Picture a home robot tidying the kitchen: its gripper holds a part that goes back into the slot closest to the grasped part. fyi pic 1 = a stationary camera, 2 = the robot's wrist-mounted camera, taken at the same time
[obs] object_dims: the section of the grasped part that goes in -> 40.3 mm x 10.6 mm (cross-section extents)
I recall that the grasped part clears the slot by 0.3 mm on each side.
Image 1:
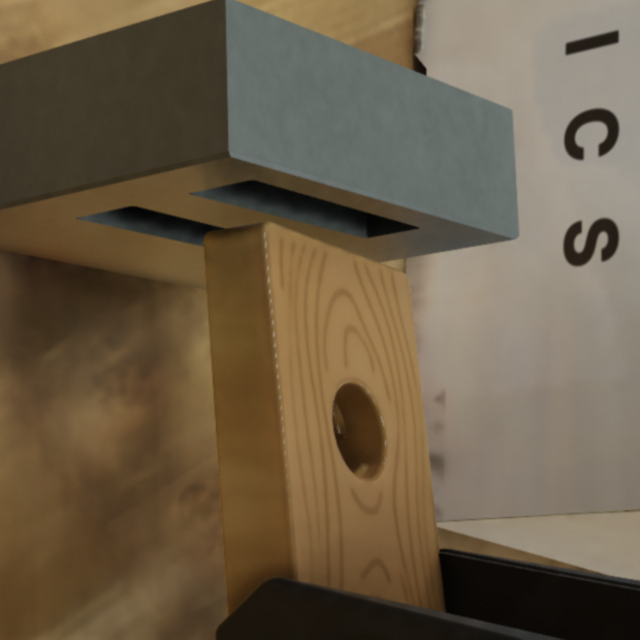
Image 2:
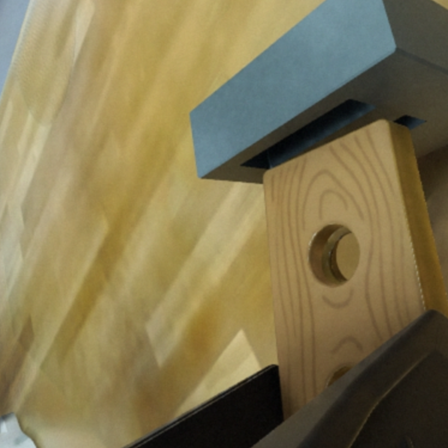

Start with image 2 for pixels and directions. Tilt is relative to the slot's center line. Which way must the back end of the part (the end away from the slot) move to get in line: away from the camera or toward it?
Away from the camera

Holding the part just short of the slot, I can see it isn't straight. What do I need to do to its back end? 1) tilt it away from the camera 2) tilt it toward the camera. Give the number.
1

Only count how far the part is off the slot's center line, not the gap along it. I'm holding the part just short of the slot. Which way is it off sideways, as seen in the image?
Right.

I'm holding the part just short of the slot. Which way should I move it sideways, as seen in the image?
Left.

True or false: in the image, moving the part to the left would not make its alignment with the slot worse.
True

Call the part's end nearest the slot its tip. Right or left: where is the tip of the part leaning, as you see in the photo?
right

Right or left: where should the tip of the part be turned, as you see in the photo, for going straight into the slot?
left

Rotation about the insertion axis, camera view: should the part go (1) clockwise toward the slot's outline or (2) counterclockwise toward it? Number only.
2

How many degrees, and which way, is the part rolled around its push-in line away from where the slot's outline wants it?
4° clockwise.
